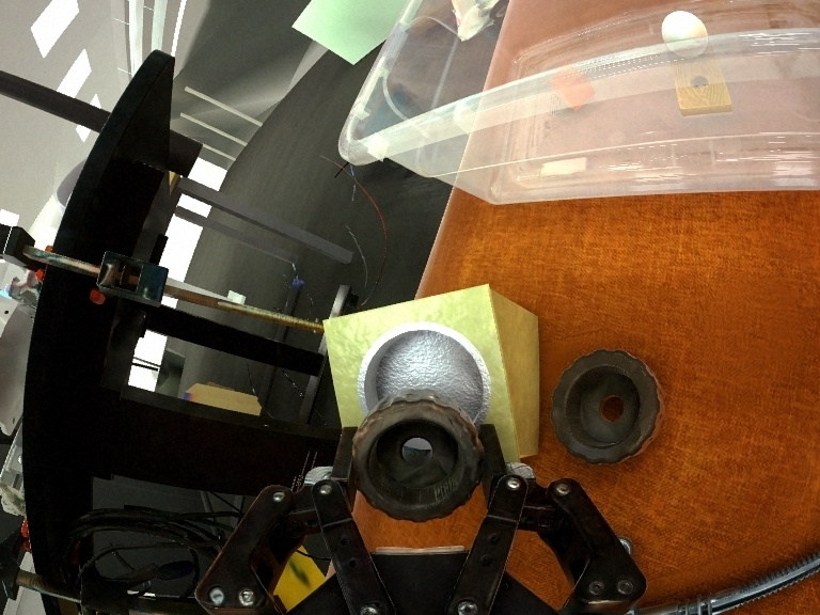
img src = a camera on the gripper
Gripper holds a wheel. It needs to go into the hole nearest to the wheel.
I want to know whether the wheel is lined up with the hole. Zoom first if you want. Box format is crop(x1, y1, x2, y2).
crop(240, 225, 630, 615)
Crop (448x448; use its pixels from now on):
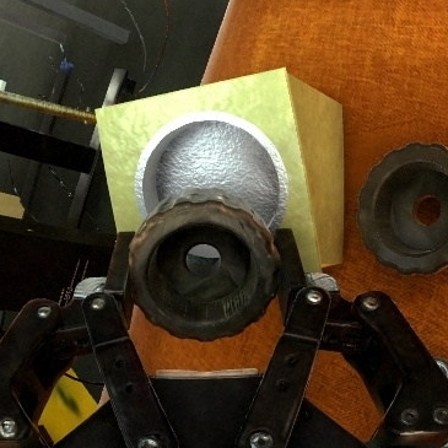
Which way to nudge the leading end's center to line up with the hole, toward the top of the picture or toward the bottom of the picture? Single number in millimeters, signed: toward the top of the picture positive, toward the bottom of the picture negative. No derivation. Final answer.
27
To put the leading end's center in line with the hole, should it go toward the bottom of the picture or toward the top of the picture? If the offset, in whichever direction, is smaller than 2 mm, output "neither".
Up
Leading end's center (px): (203, 252)
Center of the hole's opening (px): (208, 190)
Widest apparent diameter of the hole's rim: 140 px
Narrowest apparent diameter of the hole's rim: 134 px
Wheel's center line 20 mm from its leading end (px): (203, 267)
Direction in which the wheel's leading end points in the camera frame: [0.04, 0.06, 1.00]
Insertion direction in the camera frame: [0.26, 0.06, 0.96]
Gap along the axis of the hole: 9 mm
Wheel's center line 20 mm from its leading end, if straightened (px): (192, 267)
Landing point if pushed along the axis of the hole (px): (208, 246)
